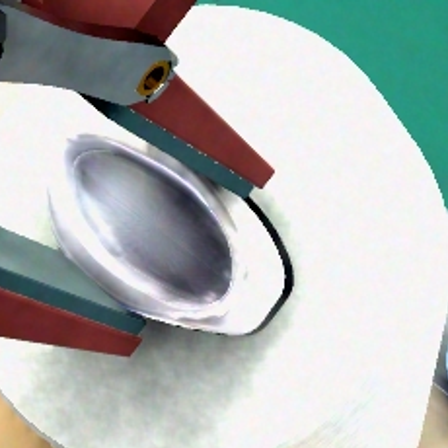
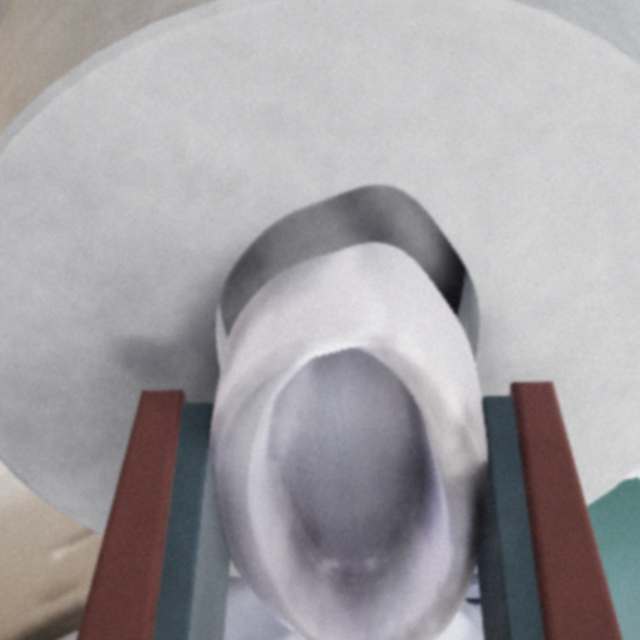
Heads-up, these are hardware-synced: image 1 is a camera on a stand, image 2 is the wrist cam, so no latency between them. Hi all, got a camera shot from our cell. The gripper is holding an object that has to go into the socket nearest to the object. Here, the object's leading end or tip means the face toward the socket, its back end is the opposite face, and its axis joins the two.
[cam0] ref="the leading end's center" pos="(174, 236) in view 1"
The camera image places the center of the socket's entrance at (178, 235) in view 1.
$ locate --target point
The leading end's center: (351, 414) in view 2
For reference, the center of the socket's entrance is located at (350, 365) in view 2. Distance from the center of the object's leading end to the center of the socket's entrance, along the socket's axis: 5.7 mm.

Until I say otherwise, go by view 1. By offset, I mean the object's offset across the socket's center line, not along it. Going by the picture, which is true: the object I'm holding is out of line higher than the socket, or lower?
lower
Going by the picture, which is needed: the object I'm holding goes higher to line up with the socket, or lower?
higher
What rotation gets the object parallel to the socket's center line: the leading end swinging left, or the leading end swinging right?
Left
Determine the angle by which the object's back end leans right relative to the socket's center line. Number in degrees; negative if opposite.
-5
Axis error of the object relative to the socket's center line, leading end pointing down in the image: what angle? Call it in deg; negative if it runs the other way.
-2
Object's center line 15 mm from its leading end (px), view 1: (140, 219)
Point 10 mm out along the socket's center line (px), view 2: (357, 430)
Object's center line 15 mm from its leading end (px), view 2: (351, 517)
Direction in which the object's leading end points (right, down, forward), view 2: [-0.01, -0.75, 0.66]
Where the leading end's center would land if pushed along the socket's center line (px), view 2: (347, 377)
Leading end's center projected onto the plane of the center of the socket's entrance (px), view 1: (184, 244)
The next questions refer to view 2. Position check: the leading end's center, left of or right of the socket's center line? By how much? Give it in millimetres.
Left, 0.5 mm
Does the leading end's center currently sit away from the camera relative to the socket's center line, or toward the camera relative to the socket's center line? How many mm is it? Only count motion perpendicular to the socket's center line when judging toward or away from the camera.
Away, 2.0 mm
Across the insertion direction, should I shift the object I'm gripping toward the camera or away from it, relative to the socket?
I should shift it toward the camera.
